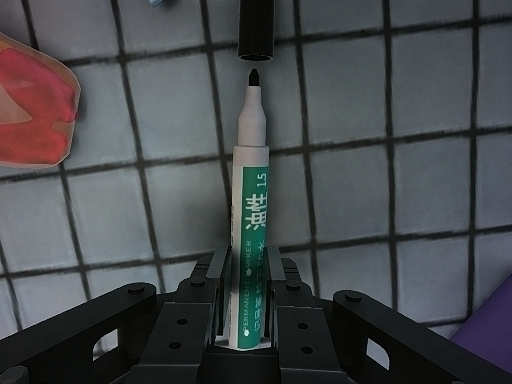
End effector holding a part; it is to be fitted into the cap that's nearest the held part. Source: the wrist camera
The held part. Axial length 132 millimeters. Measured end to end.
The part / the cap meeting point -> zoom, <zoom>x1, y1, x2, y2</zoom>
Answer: <zoom>190, 20, 300, 130</zoom>
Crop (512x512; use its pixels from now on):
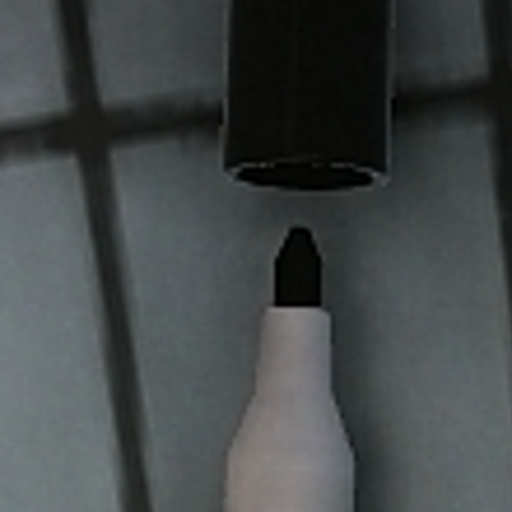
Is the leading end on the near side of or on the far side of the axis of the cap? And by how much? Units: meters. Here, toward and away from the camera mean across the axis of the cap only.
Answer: Unclear from this view: somewhere between 0.0090 m to the near side and 0.0010 m to the far side. A closer look or another angle would help.
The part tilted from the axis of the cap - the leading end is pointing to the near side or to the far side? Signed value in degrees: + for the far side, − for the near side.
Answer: +1.2
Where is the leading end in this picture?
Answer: [299, 227]
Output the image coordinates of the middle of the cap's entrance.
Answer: [305, 177]
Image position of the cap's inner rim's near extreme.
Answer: [306, 164]
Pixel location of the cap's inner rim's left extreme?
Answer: [238, 175]
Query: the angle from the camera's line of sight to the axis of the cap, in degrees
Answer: 80.1°
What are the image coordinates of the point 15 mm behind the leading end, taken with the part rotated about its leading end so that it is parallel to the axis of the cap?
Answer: [295, 402]
